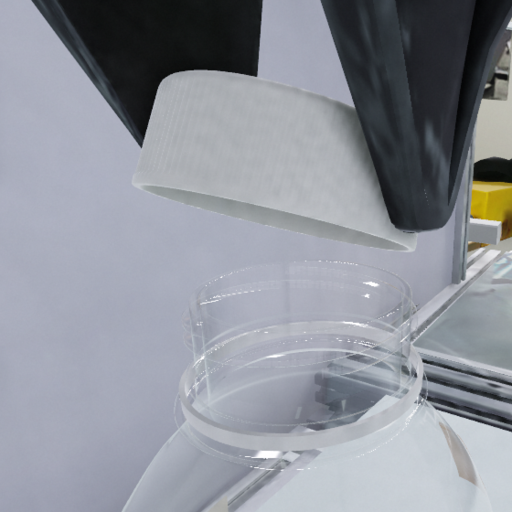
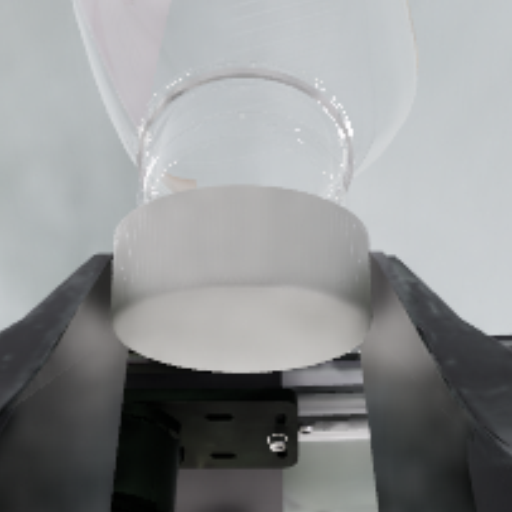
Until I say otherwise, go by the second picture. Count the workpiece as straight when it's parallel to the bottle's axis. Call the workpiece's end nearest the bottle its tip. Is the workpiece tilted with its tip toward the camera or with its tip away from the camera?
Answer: It's tilted 22° with its tip toward the camera.
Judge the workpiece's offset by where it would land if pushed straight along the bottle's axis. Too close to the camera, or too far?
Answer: Too close.
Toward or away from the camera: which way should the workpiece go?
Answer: Away from the camera
